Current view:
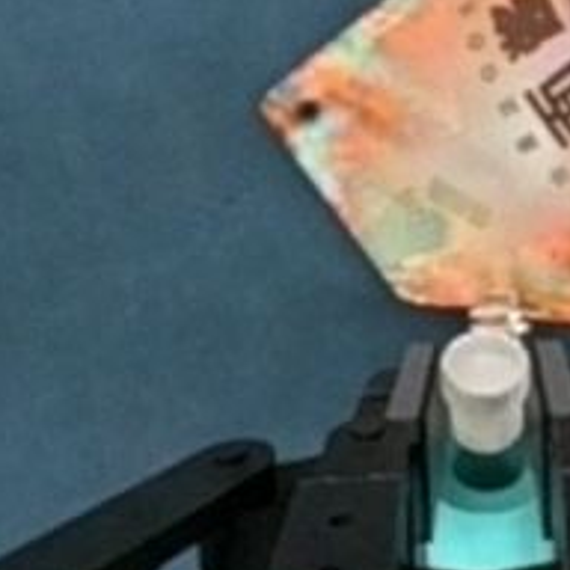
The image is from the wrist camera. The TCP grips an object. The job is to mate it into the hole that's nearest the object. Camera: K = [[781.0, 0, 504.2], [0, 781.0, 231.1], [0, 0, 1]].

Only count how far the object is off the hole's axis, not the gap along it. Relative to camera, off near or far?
Far
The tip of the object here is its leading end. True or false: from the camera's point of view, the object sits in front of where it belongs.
False
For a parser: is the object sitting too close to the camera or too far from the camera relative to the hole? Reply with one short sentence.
It is too far from the camera.
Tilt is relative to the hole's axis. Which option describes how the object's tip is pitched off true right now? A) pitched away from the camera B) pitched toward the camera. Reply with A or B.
A
